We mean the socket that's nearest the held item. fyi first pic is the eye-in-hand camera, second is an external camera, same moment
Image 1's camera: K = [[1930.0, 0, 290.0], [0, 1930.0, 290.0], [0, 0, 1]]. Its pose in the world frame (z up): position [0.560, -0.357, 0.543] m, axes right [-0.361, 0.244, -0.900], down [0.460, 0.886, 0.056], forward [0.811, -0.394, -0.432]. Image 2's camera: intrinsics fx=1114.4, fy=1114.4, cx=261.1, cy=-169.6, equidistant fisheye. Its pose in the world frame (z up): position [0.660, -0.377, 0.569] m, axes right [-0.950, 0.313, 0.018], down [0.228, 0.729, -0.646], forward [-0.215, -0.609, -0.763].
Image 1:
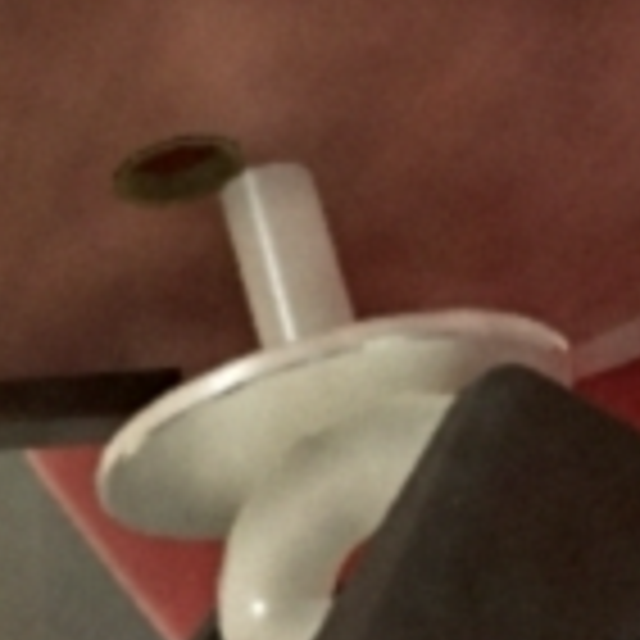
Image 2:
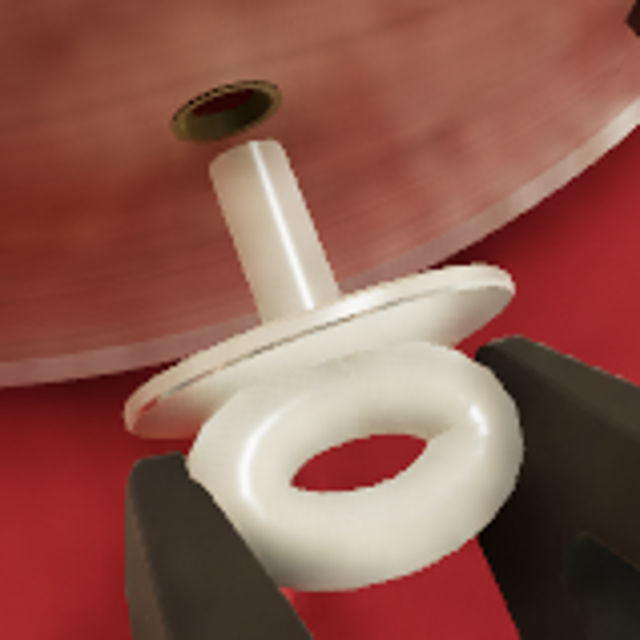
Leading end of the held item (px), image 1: (266, 187)
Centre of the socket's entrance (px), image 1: (180, 175)
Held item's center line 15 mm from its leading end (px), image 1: (333, 418)
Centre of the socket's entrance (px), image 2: (227, 115)
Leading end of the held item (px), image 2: (245, 158)
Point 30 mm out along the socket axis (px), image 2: (381, 533)
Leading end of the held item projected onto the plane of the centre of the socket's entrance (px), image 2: (238, 141)
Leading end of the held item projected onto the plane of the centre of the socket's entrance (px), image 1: (260, 165)

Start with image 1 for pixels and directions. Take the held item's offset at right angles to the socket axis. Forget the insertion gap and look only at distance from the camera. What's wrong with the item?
Too far from the camera.

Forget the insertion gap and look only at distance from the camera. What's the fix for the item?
Move it toward the camera.

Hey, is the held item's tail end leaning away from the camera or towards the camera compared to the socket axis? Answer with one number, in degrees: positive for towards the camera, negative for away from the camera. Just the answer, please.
1

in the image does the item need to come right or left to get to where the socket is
left

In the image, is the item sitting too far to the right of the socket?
Yes

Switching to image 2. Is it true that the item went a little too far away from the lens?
Yes

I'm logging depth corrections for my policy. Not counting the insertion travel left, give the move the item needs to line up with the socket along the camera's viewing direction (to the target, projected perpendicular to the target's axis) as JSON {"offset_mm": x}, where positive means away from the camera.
{"offset_mm": -4.9}
